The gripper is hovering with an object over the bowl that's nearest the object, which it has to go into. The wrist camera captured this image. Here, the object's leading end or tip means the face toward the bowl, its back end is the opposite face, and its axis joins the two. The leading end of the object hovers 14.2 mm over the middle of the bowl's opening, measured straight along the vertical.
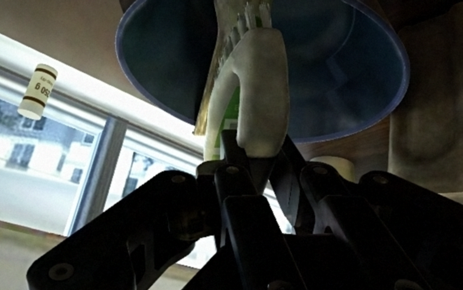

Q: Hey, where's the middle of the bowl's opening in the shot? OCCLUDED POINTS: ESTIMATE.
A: (251, 86)

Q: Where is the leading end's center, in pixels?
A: (244, 75)

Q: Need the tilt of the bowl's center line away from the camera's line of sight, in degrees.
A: 59°

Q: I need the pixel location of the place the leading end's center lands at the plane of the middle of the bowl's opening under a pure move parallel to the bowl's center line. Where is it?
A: (248, 53)

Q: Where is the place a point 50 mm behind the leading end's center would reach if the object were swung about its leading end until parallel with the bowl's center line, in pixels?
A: (227, 161)

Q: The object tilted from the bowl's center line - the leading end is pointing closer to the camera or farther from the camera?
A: farther

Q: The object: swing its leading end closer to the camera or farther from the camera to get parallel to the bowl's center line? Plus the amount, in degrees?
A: closer, 11°

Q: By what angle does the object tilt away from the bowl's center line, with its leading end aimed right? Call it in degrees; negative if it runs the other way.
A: -12

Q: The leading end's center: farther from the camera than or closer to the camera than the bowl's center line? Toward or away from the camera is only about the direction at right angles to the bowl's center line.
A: closer
